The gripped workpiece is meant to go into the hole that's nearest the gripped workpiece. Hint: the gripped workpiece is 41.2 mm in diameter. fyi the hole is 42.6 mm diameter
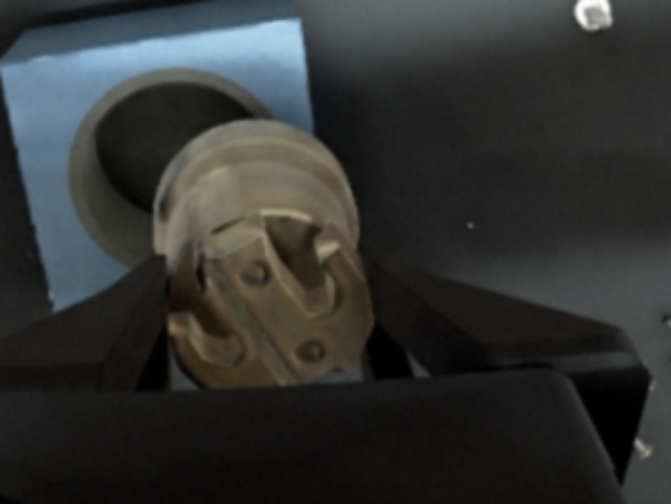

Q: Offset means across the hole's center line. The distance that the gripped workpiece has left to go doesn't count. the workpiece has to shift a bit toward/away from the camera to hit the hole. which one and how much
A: toward, 3.8 mm
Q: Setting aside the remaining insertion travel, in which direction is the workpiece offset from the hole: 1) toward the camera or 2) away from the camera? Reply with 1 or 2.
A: 2
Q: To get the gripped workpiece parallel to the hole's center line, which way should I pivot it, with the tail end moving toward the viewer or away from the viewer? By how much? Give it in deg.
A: 3 degrees toward
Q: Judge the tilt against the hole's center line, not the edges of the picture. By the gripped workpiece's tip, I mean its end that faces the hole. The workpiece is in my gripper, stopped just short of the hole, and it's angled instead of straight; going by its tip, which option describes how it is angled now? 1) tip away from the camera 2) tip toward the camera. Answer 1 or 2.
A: 2
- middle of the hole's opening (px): [179, 178]
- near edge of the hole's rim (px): [177, 81]
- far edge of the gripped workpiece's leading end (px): [252, 299]
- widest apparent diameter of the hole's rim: 197 px
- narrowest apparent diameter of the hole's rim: 185 px
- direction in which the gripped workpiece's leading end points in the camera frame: [0.00, -0.40, 0.91]
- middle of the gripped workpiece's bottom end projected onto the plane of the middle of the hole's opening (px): [251, 194]
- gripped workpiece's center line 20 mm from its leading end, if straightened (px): [257, 254]
